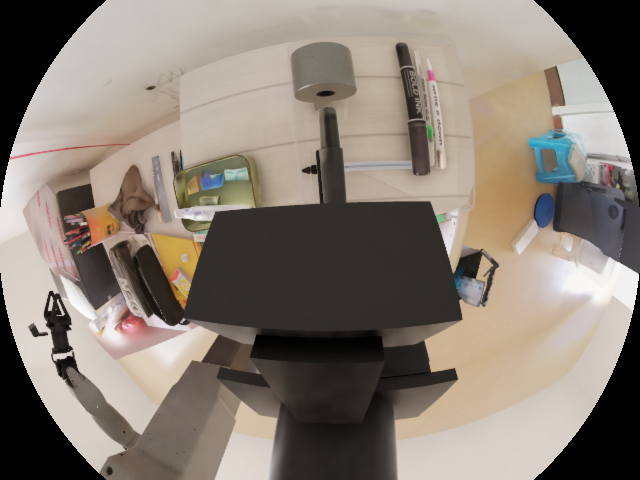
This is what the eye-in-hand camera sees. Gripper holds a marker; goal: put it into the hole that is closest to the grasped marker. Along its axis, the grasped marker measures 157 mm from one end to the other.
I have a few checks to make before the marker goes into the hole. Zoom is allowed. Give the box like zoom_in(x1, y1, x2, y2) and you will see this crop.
zoom_in(250, 50, 380, 180)
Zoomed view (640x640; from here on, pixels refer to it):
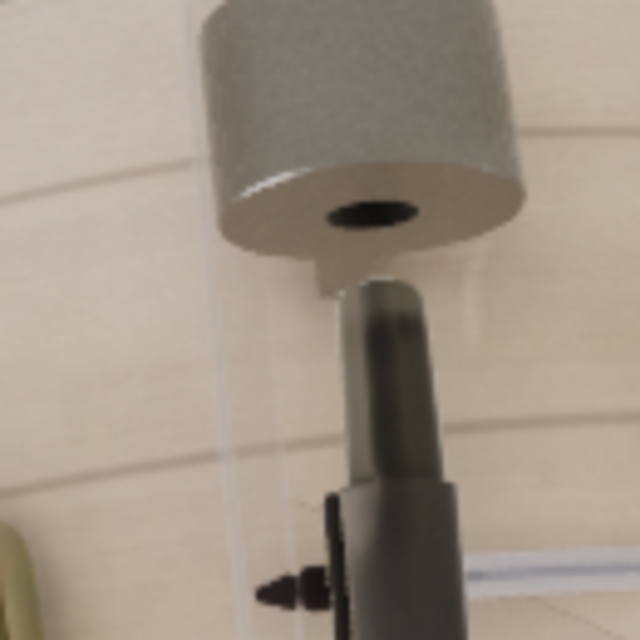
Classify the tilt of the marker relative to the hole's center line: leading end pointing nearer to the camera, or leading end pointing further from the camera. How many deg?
6° further
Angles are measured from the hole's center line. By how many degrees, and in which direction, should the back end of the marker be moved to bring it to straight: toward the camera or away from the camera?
6°, away from the camera
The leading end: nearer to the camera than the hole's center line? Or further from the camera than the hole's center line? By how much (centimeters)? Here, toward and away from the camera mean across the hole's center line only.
Hard to tell from this view: probably between 1.4 cm nearer and 0.3 cm nearer. A closer look or another angle would help.
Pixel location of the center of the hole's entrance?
x=372, y=215
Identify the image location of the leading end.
x=378, y=287
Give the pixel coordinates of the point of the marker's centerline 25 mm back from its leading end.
x=393, y=443
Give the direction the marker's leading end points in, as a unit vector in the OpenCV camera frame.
[-0.08, -0.97, -0.21]
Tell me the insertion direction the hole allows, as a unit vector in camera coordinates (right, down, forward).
[-0.10, -0.94, -0.31]
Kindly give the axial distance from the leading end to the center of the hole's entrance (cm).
1.4
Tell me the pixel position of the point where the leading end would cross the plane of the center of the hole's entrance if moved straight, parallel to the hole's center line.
x=368, y=201
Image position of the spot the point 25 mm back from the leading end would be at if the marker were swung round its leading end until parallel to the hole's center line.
x=396, y=446
